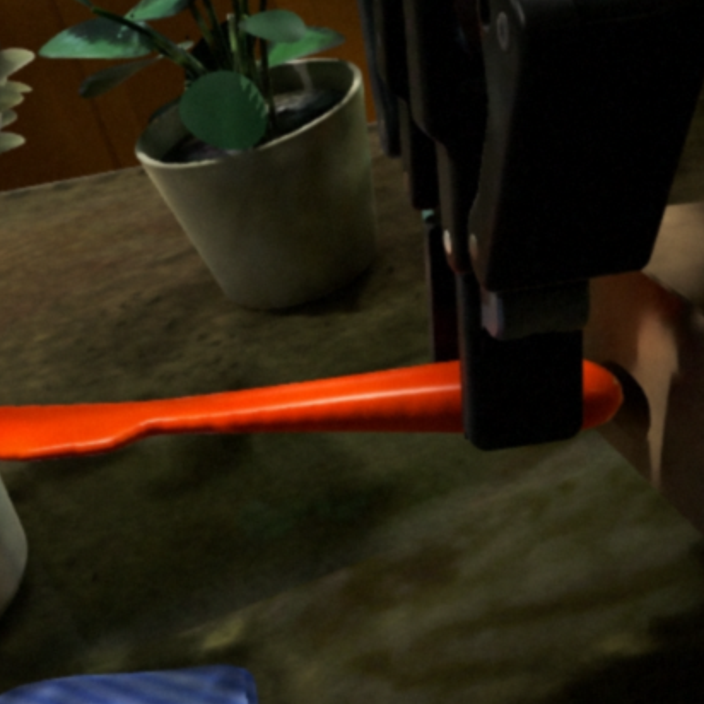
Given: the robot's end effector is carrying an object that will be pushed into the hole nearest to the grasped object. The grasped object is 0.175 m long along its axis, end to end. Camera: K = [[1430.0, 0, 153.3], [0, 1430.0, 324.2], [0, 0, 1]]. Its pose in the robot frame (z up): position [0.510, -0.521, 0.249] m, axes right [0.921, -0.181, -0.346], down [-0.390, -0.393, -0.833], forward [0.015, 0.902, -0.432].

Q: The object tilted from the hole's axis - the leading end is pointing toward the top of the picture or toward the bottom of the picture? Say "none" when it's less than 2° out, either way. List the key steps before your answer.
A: Leading end at (619, 389)
50 mm back along its center line: (375, 403)
If it were straight, that would be at (381, 420)
The difference has a component of 17.9 px toward the top of the picture
At about 5.08 px/mm, that's 17.9 / 5.08 = 3.5 mm
Its tail end leans asin(3.5 / 50) = 4° that way, so its leading end points toward the bottom of the picture
Answer: down
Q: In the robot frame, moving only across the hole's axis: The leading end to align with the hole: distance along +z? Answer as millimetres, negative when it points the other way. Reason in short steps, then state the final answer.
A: Move toward the bottom of the picture ≈ 2.0 mm, along [-0.27, -0.49, -0.83]
Move to the far side ≈ 2.9 mm, along [-0.15, 0.87, -0.47]
z: 2.0 × -0.83 + 2.9 × -0.47 = -3.0 mm
Answer: -3.0
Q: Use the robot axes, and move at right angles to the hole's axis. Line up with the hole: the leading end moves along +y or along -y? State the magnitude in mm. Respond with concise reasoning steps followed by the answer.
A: Move toward the bottom of the picture ≈ 2.0 mm, along [-0.27, -0.49, -0.83]
Move to the far side ≈ 2.9 mm, along [-0.15, 0.87, -0.47]
y: 2.0 × -0.49 + 2.9 × 0.87 = 1.5 mm
Answer: 1.5 mm +y
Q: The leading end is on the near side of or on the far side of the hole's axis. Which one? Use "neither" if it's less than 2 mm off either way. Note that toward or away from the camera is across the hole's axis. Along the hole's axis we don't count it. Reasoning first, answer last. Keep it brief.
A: Leading end at (619, 389), hole at (623, 399)
Gap along the axis ≈ 1.9 mm
Pushed straight in, it lands at (628, 388)
Its miss has a component of 6.6 px to the near side
Scale that way ≈ 2.29 px/mm
Offset = 6.6 / 2.29 = 2.9 mm
Answer: near side
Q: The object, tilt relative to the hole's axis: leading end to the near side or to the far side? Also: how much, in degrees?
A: 4° to the near side
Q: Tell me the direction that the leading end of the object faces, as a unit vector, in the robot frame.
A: [0.94, -0.09, -0.34]
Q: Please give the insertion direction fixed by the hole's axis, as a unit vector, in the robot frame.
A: [0.95, 0.00, -0.31]
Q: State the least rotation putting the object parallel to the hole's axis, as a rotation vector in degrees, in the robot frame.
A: [2, -2, 5]
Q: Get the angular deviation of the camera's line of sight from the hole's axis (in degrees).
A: 64
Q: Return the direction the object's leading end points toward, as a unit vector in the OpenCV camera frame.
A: [1.00, -0.05, 0.08]
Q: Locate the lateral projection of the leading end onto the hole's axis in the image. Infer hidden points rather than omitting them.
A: (614, 400)
